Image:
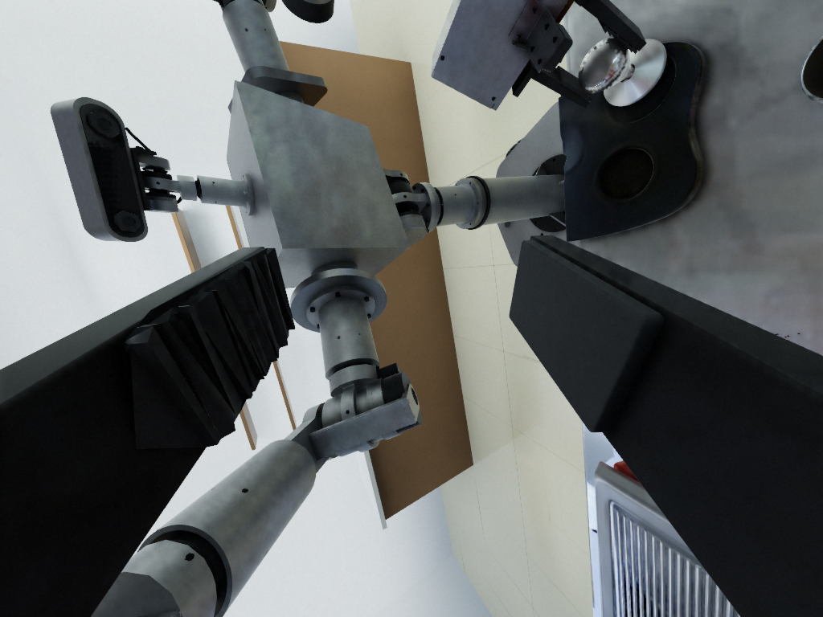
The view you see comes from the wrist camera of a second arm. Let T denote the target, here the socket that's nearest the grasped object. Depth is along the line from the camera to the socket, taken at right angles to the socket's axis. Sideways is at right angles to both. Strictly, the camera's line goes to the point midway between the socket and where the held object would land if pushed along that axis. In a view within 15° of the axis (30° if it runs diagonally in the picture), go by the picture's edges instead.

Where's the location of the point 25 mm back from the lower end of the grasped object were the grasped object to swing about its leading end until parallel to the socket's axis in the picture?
(621, 72)

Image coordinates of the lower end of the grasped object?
(633, 75)

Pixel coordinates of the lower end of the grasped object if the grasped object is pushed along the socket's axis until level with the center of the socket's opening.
(635, 75)

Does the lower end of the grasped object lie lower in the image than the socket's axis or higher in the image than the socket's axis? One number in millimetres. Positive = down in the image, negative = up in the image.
-11.2

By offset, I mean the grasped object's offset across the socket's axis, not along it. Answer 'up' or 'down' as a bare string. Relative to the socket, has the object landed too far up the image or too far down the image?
up

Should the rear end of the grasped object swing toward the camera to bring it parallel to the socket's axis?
No

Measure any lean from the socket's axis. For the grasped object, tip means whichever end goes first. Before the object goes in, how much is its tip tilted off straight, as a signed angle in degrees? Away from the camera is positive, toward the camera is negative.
+4°

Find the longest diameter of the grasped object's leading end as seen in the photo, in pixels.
78 px

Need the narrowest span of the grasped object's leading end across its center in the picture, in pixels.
45 px

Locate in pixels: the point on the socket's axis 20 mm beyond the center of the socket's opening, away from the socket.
(628, 88)

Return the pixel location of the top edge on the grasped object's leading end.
(653, 39)

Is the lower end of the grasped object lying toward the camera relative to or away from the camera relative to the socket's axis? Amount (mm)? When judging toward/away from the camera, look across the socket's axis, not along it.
Away, 11.6 mm

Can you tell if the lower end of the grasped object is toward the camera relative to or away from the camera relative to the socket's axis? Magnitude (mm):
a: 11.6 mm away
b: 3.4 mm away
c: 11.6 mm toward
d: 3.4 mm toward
a

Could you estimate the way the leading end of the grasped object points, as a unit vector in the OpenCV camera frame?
[0.84, -0.29, 0.46]

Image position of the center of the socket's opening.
(637, 89)

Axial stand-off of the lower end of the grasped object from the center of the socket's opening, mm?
4.7 mm

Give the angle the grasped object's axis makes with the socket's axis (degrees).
4 degrees
